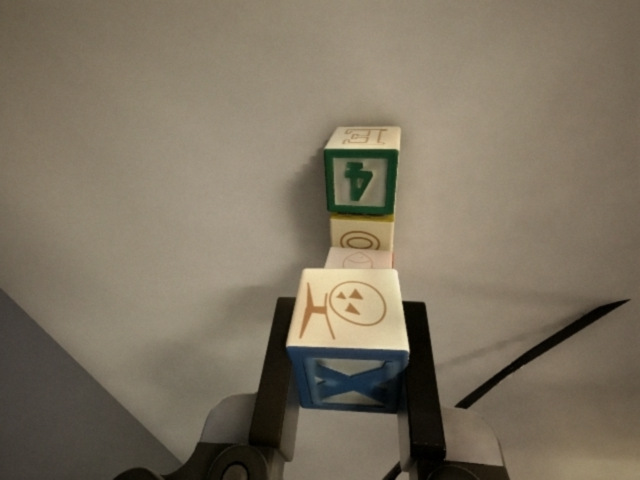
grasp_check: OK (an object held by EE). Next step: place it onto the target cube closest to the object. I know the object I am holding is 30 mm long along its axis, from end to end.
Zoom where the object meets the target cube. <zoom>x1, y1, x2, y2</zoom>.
<zoom>220, 150, 510, 440</zoom>
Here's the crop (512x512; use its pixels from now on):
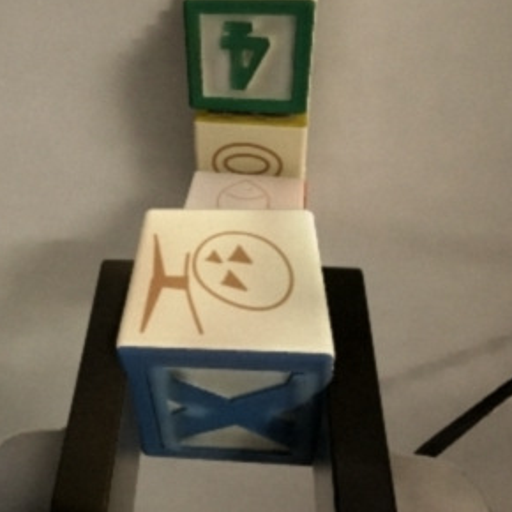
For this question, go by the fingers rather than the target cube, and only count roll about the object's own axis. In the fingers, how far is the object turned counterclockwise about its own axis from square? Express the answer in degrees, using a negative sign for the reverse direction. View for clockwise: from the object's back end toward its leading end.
2
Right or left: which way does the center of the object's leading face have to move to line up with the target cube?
Left
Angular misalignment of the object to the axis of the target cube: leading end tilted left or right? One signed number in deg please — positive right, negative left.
-6
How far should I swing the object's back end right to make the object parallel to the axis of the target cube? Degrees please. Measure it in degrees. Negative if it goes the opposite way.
-6
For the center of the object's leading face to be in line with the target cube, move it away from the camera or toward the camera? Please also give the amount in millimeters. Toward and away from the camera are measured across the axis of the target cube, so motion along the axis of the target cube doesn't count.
Away, 4.8 mm
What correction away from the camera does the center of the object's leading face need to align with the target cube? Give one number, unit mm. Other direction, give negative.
4.8
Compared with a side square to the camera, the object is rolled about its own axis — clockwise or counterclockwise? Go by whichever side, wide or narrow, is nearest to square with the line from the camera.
Counterclockwise
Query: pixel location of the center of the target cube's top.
(248, 148)
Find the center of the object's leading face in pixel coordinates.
(230, 265)
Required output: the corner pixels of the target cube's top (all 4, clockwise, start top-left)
(191, 120), (308, 125), (304, 176), (195, 168)
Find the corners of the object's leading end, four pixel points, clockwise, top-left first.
(145, 206), (313, 206), (306, 317), (162, 313)
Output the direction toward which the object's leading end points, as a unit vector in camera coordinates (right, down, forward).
[0.11, -0.57, 0.81]
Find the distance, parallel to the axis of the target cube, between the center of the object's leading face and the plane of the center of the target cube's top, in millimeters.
46.6 mm
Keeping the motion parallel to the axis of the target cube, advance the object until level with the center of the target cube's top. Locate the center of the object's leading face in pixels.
(255, 134)
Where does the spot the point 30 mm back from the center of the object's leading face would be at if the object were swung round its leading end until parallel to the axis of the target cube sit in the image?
(203, 410)
